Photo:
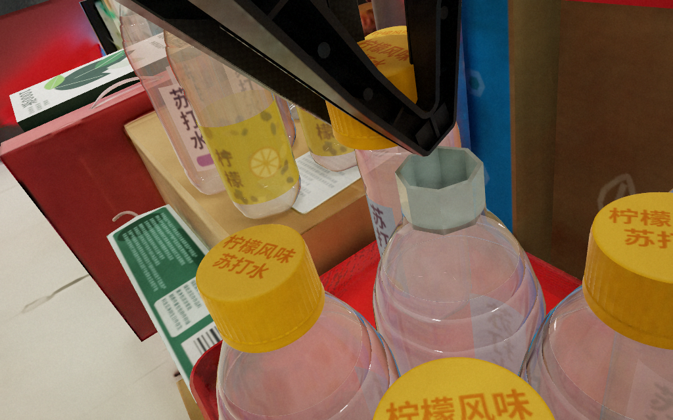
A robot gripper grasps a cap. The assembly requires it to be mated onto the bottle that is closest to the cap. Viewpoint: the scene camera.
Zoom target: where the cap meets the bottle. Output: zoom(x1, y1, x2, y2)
zoom(310, 20, 570, 280)
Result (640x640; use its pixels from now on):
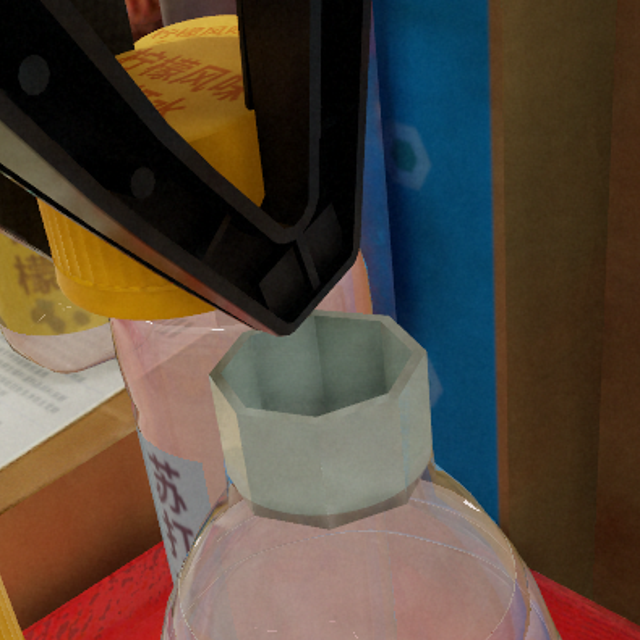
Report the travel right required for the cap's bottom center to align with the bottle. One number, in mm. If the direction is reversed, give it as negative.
12.3
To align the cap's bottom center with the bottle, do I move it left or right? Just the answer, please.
Right
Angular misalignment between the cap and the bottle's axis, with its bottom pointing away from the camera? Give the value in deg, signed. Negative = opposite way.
1
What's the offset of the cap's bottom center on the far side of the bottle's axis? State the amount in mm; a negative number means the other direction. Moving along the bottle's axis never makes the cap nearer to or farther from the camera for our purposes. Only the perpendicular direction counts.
0.2
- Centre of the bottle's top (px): (315,363)
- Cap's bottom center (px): (189,245)
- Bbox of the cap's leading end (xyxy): [57, 180, 329, 320]
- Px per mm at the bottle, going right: 8.4
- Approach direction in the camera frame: [0.23, 0.79, 0.57]
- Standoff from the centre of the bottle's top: 18.4 mm
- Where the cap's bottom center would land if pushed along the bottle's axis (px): (214,378)
